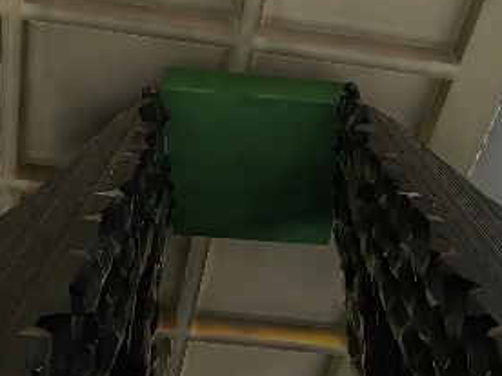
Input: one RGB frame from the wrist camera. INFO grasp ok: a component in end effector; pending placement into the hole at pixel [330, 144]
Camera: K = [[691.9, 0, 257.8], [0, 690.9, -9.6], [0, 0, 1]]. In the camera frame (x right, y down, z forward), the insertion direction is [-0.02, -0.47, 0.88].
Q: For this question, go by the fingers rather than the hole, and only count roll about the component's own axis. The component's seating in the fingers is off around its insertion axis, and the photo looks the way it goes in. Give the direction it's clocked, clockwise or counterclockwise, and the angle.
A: clockwise, 6°
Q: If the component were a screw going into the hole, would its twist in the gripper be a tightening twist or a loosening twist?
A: It would be a tightening twist of 6 degrees.
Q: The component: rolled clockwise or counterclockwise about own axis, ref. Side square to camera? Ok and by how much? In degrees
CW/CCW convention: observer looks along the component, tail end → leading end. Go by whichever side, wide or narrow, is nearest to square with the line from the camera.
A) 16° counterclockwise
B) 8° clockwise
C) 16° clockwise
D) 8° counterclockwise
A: B
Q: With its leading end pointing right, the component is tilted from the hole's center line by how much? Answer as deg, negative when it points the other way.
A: 0
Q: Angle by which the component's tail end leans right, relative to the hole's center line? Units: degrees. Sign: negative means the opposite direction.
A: 0
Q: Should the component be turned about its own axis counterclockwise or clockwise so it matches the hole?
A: Clockwise
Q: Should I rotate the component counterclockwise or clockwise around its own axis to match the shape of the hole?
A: Clockwise
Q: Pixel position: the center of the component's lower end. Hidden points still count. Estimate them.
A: [251, 149]
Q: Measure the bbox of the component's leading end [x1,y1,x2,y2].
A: [153, 65, 359, 222]
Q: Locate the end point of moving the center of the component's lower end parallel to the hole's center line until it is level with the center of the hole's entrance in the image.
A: [251, 146]
